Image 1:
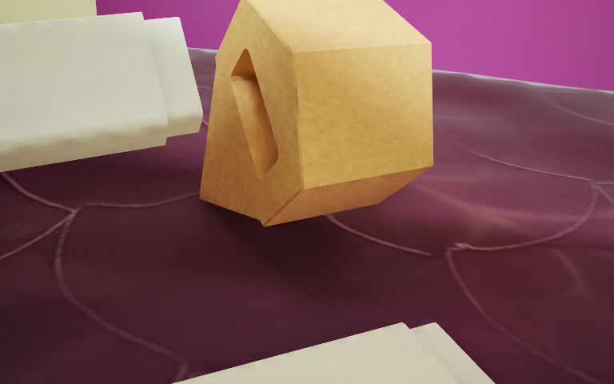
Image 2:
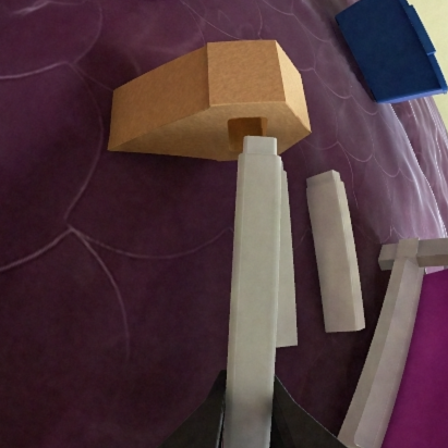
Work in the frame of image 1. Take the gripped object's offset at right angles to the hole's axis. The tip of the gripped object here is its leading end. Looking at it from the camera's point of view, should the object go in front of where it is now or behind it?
front

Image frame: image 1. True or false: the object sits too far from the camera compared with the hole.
True

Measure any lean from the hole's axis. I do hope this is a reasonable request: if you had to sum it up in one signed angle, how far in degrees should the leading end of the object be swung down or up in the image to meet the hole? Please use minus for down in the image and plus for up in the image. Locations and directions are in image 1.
-2.2°

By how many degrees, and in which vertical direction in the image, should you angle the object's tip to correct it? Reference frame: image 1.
2.2° down

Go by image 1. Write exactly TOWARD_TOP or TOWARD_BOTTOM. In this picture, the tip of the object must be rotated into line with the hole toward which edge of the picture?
TOWARD_BOTTOM

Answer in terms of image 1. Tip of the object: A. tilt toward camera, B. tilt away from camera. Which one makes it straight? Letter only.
B

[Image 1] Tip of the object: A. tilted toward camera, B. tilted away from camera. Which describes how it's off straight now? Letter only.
A

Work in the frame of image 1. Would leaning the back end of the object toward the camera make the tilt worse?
No

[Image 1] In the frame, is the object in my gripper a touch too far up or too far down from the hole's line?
up
